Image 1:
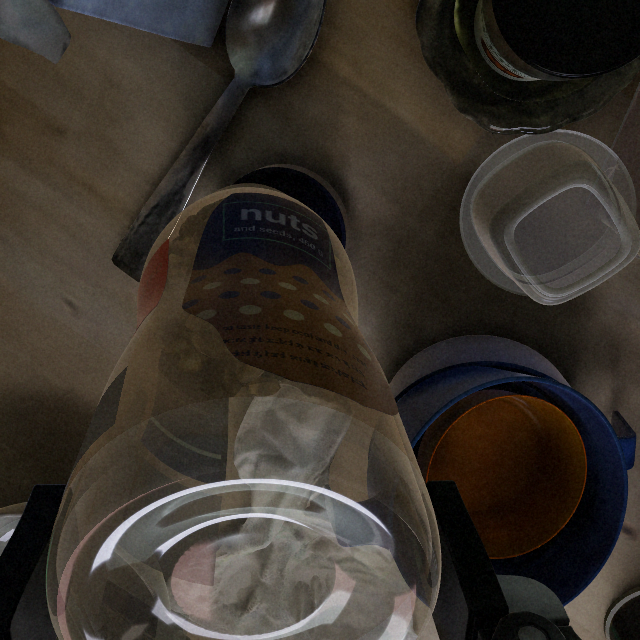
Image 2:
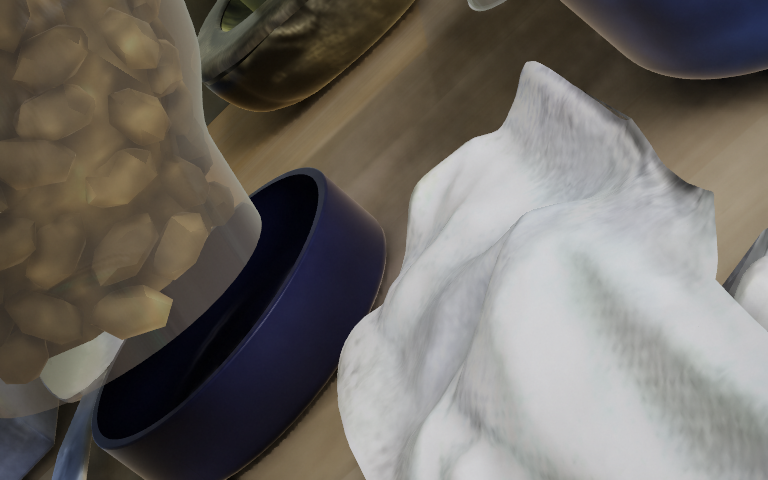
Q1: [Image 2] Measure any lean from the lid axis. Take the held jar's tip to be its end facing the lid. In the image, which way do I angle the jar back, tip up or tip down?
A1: Tip up
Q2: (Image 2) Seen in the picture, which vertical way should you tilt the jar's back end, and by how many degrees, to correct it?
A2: Down, 15°
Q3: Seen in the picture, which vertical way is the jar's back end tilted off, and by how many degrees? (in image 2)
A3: Up, 15°
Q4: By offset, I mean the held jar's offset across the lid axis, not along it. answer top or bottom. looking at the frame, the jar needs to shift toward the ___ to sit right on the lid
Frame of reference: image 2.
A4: top
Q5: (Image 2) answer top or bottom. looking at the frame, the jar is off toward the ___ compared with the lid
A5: bottom
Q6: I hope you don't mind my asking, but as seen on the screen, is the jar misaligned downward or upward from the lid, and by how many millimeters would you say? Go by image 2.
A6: Downward, 10.3 mm
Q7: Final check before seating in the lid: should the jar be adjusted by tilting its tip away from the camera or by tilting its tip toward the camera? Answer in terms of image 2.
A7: It should be adjusted by tilting its tip 5° toward the camera.
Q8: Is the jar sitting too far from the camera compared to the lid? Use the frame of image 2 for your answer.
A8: No
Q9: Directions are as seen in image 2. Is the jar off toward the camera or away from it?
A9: toward
